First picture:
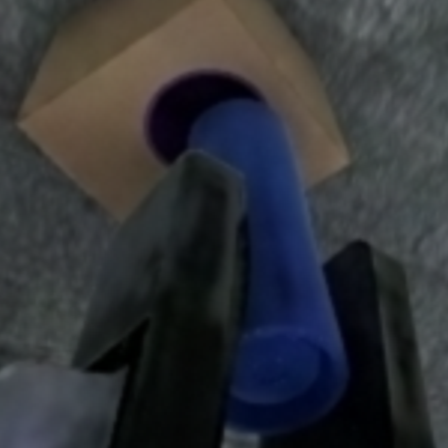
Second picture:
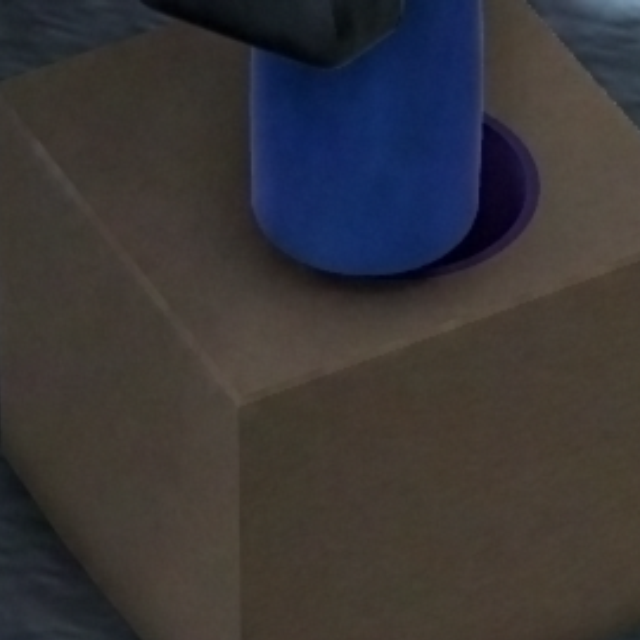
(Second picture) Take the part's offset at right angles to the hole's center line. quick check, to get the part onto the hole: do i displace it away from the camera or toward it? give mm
away from the camera, 4.7 mm

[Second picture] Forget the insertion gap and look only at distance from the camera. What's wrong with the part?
Too close to the camera.

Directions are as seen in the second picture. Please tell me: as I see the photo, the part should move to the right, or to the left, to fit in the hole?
To the right

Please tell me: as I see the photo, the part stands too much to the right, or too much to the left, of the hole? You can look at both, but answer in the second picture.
Too much to the left
